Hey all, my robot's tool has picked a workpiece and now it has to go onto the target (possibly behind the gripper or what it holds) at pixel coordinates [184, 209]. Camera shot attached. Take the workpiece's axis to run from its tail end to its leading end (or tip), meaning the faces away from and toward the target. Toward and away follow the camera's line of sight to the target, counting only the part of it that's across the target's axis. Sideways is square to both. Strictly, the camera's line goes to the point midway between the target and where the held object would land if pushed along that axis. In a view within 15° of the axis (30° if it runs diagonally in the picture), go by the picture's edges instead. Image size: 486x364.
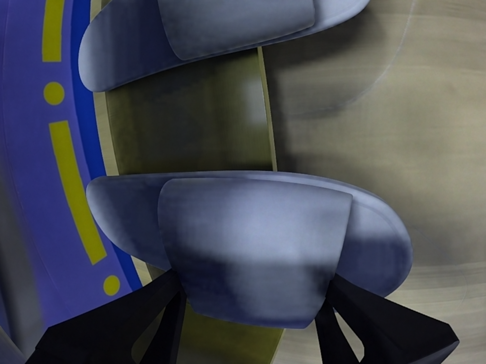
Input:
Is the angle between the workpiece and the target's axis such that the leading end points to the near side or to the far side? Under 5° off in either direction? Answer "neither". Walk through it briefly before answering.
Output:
If it were straight, the workpiece would be seen about 45° from end-on
It's seen about 53° from end-on
Its tail end leans 53 - 45 = 8° to the far side, so its leading end points to the near side
Answer: near side
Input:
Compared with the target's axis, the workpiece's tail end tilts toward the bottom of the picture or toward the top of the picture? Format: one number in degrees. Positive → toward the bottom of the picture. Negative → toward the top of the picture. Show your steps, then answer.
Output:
Leading end at (202, 235)
30 mm back along its center line: (179, 265)
If it were straight, that would be at (177, 258)
The difference has a component of 6.9 px toward the bottom of the picture
At about 1.63 px/mm, that's 6.9 / 1.63 = 4.2 mm
Its tail end leans asin(4.2 / 30) = 8° that way, so its leading end points toward the top of the picture
Answer: 8
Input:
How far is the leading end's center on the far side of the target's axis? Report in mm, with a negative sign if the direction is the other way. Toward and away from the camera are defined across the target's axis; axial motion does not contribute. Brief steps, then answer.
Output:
Leading end at (202, 235), target at (184, 209)
Gap along the axis ≈ 18.7 mm
Pushed straight on, it lands at (215, 224)
Its miss has a component of 15.9 px to the near side
Scale that way ≈ 0.94 px/mm
Offset = 15.9 / 0.94 = 16.9 mm
Answer: -16.9
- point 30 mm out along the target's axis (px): (160, 226)
